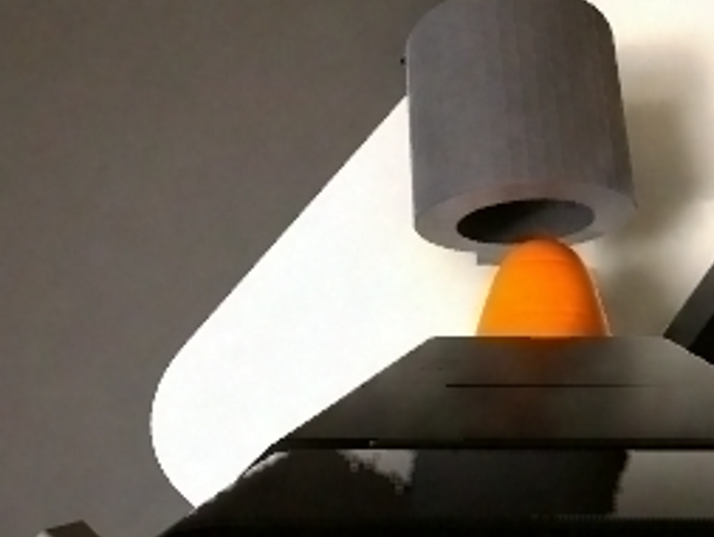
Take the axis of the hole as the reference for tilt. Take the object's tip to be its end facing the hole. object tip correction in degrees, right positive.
-6
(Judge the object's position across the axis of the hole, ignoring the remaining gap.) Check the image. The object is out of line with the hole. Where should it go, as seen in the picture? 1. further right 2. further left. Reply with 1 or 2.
2
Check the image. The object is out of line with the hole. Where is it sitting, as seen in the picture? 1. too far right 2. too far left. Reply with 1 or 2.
1
